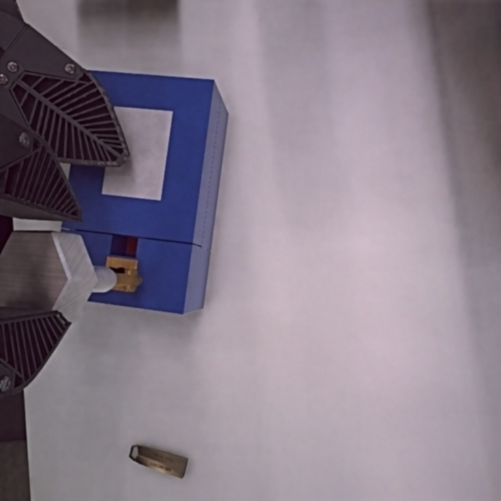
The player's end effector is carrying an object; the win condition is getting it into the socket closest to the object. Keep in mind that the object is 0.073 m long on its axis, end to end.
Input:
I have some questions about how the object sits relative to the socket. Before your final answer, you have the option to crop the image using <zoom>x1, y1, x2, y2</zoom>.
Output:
<zoom>70, 210, 200, 340</zoom>
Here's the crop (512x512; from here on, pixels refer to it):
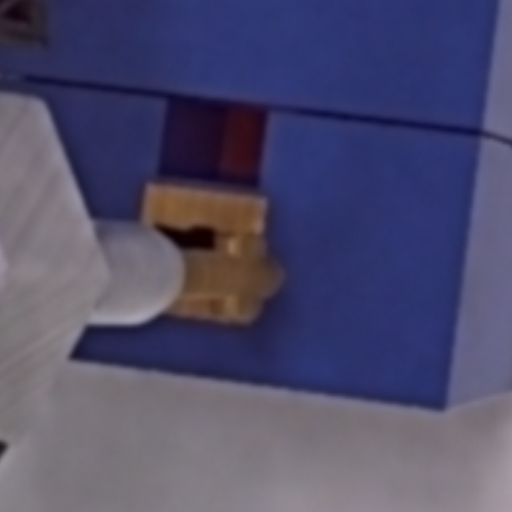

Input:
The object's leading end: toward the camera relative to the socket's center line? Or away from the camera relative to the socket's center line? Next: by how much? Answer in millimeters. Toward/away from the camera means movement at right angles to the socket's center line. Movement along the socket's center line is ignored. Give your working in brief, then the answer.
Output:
Leading end at [275, 276], socket at [197, 253]
Gap along the axis ≈ 7.1 mm
Pushed straight in, it lands at [293, 276]
Its miss has a component of 96.9 px toward the camera
Scale that way ≈ 6.95 px/mm
Offset = 96.9 / 6.95 = 13.9 mm
Final answer: 13.9 mm toward

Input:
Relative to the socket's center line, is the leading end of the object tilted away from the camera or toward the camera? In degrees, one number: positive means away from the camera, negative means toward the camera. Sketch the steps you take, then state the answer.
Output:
Leading end at [275, 276]
30 mm back along its center line: [127, 272]
If it were straight, that would be at [187, 276]
The difference has a component of 62.9 px away from the camera
At about 8.1 px/mm, that's 62.9 / 8.1 = 7.8 mm
Its tail end leans asin(7.8 / 30) = 15° that way, so its leading end points toward the camera
Final answer: -15
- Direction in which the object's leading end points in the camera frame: [0.36, 0.08, 0.93]
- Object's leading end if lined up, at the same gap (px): [176, 252]
